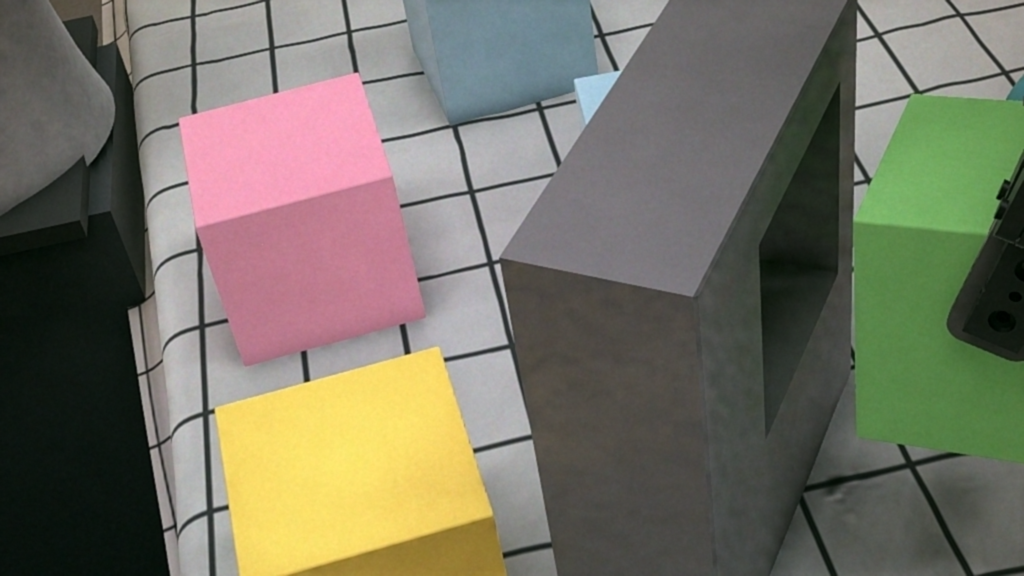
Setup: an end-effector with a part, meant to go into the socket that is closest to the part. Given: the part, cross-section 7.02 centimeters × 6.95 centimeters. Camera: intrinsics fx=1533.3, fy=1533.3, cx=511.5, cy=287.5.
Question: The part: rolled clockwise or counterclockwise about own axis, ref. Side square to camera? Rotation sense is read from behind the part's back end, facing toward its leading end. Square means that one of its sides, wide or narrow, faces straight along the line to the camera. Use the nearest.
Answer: counterclockwise
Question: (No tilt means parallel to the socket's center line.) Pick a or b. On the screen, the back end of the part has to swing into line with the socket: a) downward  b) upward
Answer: a
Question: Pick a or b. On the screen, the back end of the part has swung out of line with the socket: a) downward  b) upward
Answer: b
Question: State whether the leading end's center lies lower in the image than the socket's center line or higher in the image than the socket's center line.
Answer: higher
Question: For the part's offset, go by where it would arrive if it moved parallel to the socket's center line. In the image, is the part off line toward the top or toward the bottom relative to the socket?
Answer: Toward the top
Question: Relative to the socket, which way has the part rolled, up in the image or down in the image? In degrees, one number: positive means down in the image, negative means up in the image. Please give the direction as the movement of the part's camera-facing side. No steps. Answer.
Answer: -8
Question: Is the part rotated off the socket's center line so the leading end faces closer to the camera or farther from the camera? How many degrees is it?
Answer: farther, 1°
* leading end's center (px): (883, 262)
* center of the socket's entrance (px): (802, 260)
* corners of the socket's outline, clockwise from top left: (840, 80), (838, 273), (765, 440), (758, 245)
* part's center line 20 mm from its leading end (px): (957, 270)
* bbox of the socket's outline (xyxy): [758, 80, 840, 440]
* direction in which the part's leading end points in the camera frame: [-0.91, -0.12, 0.40]
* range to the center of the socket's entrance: 43.8 cm
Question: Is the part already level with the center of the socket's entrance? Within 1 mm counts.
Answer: no
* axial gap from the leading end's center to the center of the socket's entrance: 21.5 mm
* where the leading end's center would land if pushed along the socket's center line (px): (807, 248)
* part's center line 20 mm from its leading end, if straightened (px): (956, 276)
